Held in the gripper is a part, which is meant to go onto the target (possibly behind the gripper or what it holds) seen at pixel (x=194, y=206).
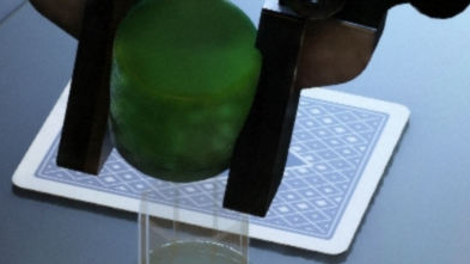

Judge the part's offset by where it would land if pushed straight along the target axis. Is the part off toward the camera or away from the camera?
away from the camera
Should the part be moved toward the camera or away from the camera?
toward the camera
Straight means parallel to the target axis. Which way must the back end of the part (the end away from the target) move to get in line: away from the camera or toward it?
Away from the camera
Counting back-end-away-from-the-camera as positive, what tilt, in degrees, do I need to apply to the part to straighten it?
15 degrees
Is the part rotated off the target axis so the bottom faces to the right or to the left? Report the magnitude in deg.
left, 4 degrees
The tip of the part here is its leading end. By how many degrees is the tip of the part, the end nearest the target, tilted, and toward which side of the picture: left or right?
4° to the left
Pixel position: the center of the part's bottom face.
(179, 125)
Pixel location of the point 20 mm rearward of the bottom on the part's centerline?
(187, 54)
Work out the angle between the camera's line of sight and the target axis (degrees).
50 degrees
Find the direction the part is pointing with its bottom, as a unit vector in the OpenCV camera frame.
[-0.09, 0.56, 0.82]
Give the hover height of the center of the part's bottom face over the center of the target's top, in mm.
14.8 mm
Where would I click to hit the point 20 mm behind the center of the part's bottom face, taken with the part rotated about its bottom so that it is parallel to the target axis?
(178, 32)
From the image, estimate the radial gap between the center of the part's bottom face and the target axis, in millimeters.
4.9 mm
